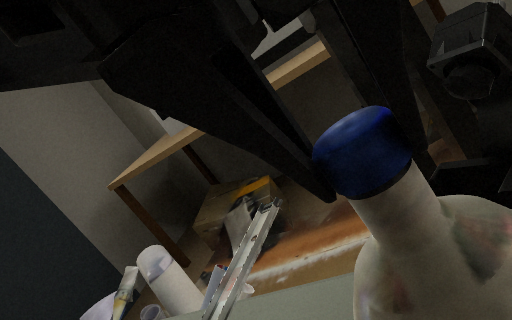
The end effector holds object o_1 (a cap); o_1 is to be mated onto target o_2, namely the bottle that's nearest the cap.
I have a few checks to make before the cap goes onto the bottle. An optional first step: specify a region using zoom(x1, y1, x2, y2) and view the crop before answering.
zoom(310, 90, 450, 230)
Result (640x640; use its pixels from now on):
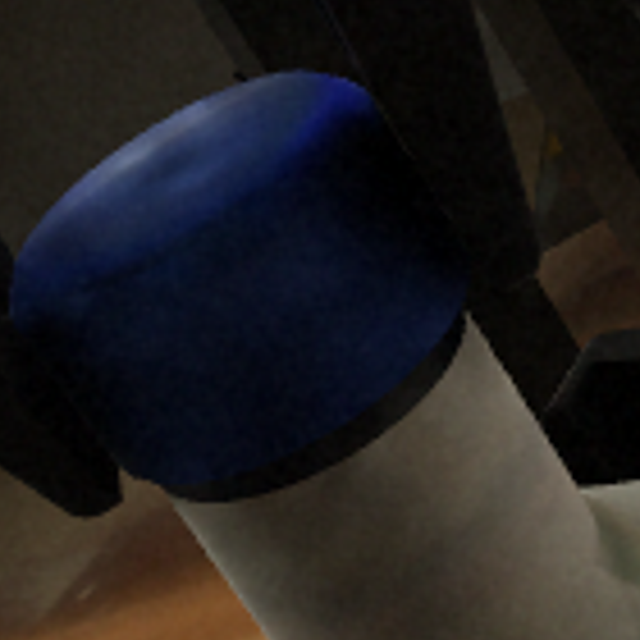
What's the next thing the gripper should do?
Move the cap 1.7 mm nearer to the camera. Then slide it straight on.
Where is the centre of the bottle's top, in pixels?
(302, 387)
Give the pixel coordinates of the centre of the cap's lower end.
(281, 349)
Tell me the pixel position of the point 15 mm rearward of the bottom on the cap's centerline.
(168, 185)
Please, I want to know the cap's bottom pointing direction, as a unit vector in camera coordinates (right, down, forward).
[0.60, 0.76, 0.27]
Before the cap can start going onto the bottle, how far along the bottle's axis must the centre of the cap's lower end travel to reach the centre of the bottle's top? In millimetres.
2.5 mm
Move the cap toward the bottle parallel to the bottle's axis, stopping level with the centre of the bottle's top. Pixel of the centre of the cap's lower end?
(299, 376)
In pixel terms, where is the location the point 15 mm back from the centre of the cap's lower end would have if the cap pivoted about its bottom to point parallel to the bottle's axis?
(170, 182)
